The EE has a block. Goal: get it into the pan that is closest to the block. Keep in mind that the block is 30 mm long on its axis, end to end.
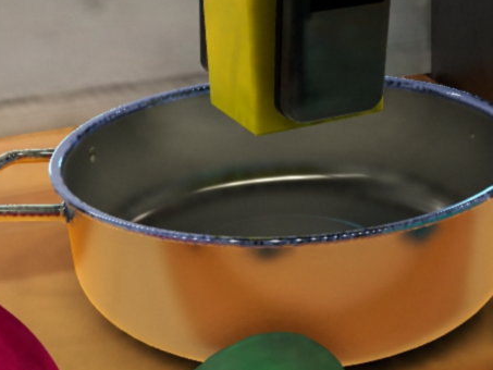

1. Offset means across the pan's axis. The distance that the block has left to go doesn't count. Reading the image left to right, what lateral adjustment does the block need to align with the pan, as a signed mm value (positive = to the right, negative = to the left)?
-3 mm

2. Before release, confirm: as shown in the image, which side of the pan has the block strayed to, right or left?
Right

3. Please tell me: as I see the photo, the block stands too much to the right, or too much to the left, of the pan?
Too much to the right

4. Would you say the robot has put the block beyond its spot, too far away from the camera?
Yes

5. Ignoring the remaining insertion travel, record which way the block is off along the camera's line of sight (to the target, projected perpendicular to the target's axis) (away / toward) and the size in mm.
Away, 7 mm
